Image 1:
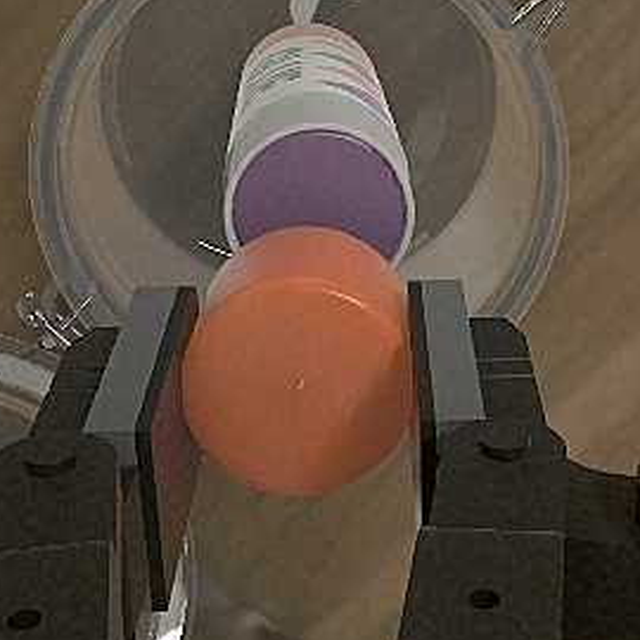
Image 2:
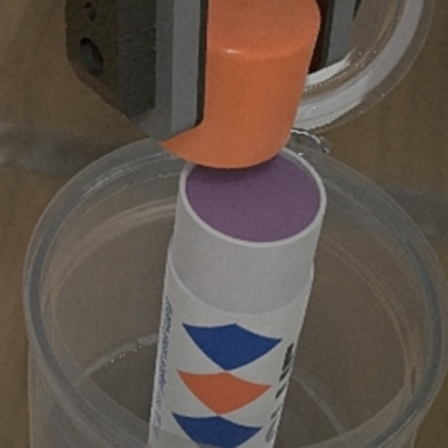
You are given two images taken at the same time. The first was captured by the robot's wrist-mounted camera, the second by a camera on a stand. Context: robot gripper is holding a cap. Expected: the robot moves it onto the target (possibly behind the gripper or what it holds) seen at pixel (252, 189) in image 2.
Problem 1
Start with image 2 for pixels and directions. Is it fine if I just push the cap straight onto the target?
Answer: Not yet. Swing the cap's tail end 4° left, pivoting on its leading end. Shift the cap 8.2 mm right and 10.7 mm to the near side. Then push it straight on.
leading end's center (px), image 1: [307, 327]
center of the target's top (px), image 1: [320, 215]
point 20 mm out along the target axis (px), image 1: [323, 257]
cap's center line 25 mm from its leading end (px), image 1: [298, 391]
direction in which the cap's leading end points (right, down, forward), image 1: [-0.10, -0.24, 0.96]
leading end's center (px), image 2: [214, 112]
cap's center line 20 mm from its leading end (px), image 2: [234, 23]
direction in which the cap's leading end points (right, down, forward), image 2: [-0.08, 0.76, 0.64]
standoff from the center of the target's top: 6.3 mm
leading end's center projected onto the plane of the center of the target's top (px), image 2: [211, 138]
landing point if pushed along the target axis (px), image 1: [307, 312]
